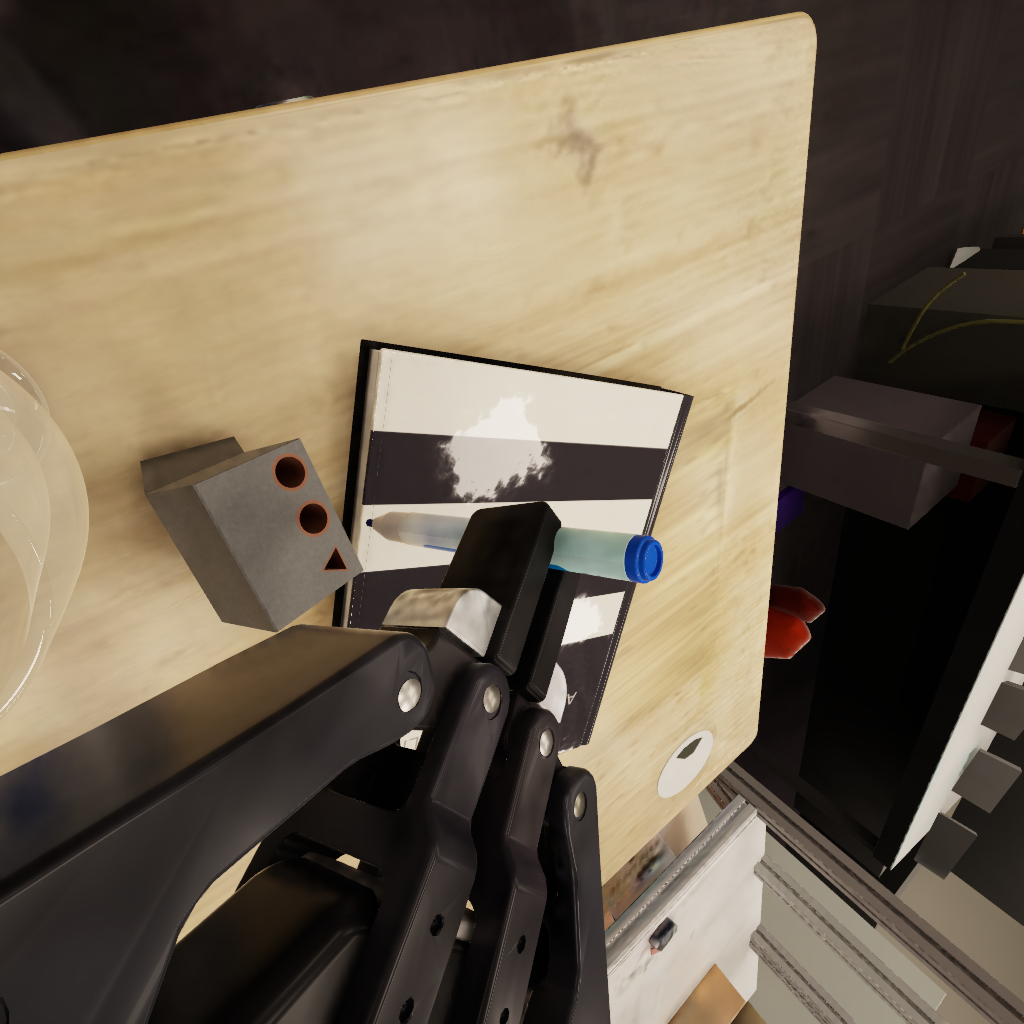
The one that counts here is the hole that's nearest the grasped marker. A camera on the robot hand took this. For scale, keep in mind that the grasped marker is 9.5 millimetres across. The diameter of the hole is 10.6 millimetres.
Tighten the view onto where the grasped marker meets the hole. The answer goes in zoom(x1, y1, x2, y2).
zoom(230, 410, 450, 630)
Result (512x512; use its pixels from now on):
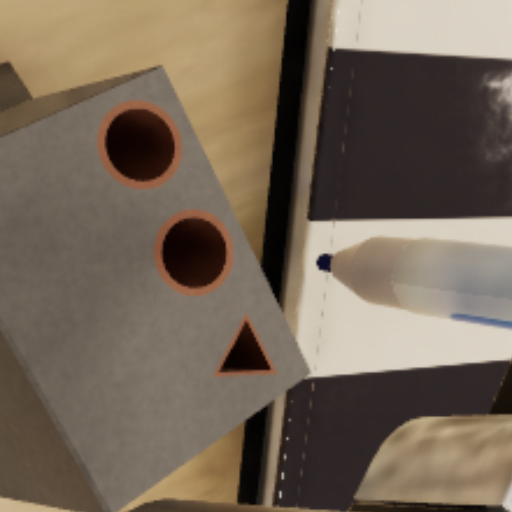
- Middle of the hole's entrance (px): (194, 252)
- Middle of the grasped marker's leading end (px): (320, 262)
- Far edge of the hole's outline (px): (226, 250)
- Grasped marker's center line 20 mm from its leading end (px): (412, 274)
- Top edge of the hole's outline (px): (192, 217)
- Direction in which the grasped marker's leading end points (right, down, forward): [-0.75, -0.06, 0.66]
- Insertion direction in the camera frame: [-0.77, 0.05, 0.64]
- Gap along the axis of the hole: 31.6 mm
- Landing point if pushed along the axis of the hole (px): (195, 269)
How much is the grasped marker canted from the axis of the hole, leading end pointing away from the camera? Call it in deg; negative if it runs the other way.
2.1
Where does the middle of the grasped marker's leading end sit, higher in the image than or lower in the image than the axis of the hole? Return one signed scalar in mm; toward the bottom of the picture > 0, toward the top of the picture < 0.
2.5
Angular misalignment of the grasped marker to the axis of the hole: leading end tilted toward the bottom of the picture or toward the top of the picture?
Up
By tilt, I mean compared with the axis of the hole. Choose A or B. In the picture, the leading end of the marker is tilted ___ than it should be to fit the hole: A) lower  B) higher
B
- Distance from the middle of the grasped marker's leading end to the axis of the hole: 2.5 mm
